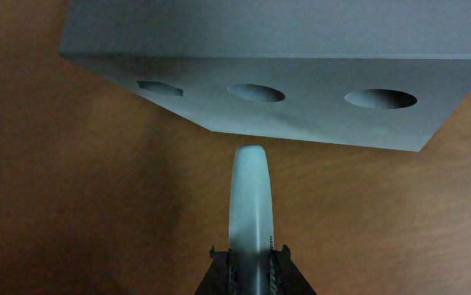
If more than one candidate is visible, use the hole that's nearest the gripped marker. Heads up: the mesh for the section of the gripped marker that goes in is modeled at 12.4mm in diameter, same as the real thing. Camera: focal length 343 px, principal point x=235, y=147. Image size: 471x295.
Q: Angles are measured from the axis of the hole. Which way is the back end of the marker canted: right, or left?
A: It's canted right.

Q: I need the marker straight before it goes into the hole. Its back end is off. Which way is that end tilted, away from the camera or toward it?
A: Away from the camera.

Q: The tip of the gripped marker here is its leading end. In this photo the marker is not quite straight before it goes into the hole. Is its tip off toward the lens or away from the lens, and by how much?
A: Toward the lens, 3°

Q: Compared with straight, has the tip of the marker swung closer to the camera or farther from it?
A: closer

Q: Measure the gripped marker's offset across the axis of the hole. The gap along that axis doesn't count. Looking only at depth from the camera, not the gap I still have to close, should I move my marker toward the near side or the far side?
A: Toward the near side.
